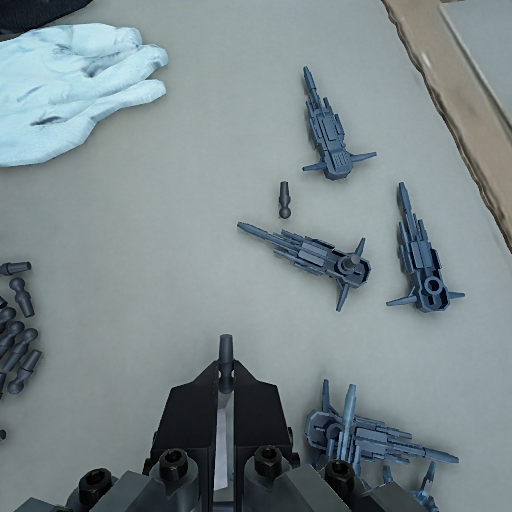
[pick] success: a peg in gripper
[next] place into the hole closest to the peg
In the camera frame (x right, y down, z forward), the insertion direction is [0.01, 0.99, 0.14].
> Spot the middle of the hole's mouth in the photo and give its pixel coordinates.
(204,397)
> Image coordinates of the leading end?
(226,393)
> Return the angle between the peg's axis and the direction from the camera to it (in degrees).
62
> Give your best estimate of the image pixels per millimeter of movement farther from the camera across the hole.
1.4
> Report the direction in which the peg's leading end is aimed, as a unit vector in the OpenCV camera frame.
[-0.01, 0.99, 0.11]
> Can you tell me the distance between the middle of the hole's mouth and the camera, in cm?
14.8 cm
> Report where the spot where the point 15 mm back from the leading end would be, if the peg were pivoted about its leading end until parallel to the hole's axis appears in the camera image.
(225,356)
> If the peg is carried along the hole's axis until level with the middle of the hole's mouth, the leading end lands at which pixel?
(226,399)
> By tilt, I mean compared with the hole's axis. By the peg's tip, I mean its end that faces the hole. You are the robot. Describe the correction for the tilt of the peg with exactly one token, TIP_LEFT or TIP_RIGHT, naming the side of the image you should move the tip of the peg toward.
TIP_RIGHT
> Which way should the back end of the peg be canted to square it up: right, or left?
It should be canted left.
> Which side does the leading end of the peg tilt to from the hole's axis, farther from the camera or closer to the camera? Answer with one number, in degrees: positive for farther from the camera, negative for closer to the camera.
-2
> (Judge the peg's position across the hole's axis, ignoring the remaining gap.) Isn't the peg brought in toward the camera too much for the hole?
Yes
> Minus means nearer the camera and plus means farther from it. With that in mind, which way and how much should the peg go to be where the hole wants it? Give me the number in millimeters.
+2 mm
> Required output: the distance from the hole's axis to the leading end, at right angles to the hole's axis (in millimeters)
9
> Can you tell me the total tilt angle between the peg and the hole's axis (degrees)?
2
